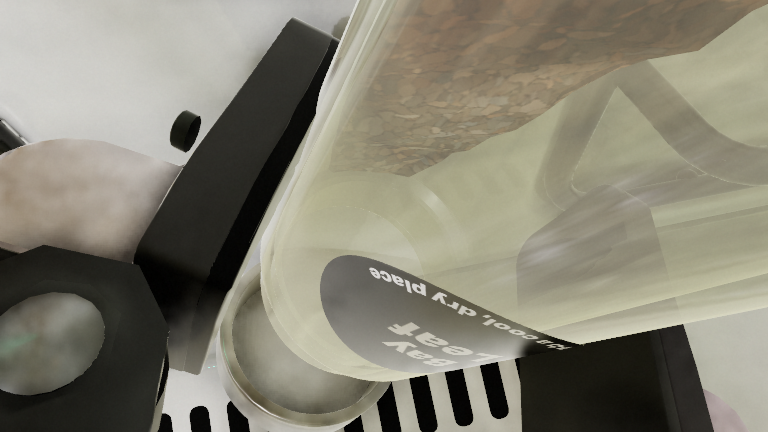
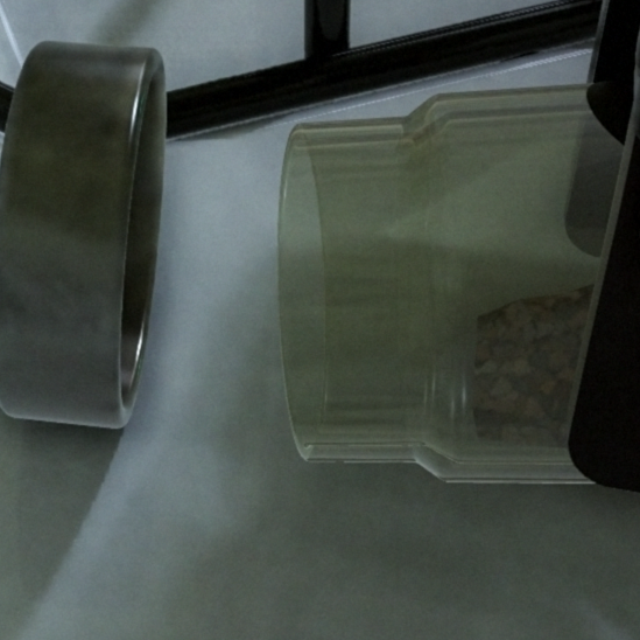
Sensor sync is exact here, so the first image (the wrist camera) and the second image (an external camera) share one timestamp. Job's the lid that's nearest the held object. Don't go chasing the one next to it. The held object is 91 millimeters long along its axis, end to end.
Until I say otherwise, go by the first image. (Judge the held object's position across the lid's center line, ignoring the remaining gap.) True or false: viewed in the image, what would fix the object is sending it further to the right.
False
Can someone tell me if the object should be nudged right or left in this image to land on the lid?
It should be nudged left.
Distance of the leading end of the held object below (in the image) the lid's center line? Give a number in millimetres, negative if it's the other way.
-3.3
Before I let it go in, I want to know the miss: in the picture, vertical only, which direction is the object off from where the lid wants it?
Up
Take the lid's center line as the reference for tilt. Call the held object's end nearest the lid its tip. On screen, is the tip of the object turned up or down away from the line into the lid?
up
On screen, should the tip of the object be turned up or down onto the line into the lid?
down
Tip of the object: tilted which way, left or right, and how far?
2.3° to the left
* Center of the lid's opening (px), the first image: [317, 326]
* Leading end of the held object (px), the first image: [352, 281]
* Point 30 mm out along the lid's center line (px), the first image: [355, 266]
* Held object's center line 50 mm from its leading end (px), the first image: [486, 168]
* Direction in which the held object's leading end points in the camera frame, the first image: [-0.38, 0.39, 0.84]
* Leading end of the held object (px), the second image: [303, 292]
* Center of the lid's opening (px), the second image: [144, 240]
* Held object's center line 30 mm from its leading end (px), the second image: [585, 283]
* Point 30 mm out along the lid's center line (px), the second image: [411, 263]
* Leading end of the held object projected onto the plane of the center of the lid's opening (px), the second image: [140, 277]
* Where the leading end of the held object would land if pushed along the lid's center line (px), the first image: [329, 315]
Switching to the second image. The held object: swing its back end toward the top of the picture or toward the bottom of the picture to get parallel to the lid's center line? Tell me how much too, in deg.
Down, 7.2°
